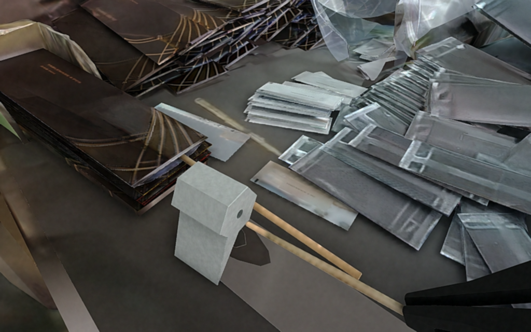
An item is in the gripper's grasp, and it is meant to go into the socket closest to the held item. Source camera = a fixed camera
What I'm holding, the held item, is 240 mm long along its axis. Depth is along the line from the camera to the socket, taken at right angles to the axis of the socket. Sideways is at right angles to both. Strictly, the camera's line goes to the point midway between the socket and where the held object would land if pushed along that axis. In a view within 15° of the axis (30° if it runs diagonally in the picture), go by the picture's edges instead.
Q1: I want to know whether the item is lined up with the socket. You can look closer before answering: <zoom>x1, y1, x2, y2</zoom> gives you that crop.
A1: <zoom>180, 160, 280, 260</zoom>
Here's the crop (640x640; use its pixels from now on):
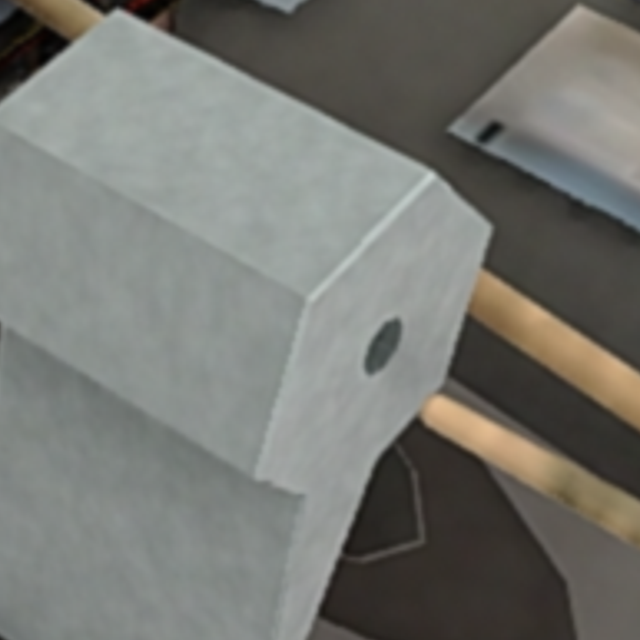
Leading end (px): (424, 404)
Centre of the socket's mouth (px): (383, 346)
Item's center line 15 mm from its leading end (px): (563, 481)
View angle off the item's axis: 81 deg
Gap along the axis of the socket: 0.69 cm
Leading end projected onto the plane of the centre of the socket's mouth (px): (367, 371)

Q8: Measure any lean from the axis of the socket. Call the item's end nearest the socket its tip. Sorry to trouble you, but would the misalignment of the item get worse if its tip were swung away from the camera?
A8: No

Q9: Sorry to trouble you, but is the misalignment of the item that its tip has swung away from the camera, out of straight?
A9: No

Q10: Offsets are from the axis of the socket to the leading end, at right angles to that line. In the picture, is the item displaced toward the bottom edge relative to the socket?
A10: Yes

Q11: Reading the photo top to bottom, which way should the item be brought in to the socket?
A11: Toward the top
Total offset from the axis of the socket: 0.29 cm
